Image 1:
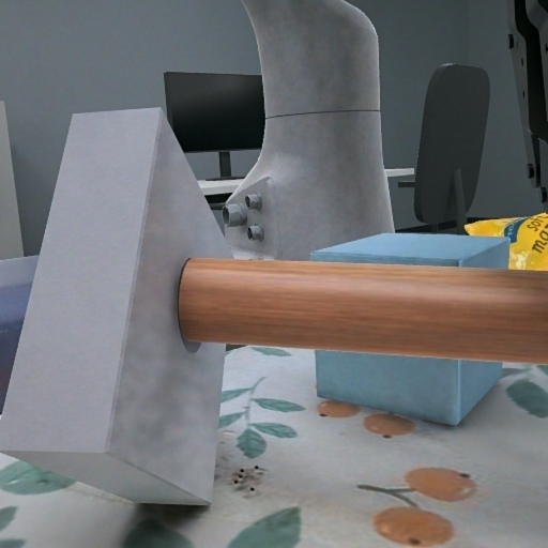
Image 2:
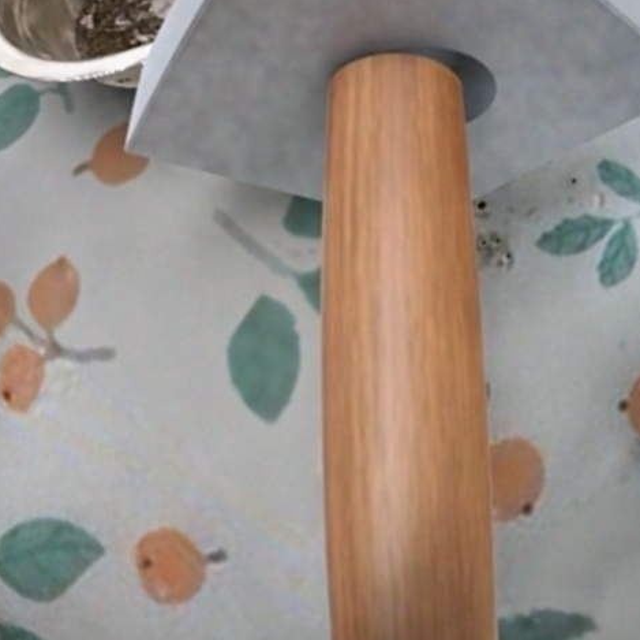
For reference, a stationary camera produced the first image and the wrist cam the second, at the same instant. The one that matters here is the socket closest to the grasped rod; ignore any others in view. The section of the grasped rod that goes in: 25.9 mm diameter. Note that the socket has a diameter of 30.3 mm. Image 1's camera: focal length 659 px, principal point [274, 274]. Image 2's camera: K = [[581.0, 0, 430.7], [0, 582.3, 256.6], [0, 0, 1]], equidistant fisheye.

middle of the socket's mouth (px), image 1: [192, 305]
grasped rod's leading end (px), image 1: [190, 299]
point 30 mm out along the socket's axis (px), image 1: [287, 303]
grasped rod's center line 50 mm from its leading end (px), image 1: [355, 308]
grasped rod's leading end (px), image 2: [395, 90]
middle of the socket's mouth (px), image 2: [419, 94]
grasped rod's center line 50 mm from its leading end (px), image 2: [401, 357]
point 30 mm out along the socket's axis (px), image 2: [427, 236]
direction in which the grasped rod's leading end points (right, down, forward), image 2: [-0.04, -0.97, 0.26]
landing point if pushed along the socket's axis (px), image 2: [395, 85]
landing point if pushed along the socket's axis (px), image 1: [187, 299]
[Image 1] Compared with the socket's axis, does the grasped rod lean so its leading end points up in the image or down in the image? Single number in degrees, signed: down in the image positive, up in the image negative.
-4
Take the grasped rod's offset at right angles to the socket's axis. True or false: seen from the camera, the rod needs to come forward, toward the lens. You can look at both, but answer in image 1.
False
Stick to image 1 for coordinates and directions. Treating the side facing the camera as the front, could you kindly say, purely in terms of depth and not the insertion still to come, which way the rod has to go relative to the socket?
Toward the back
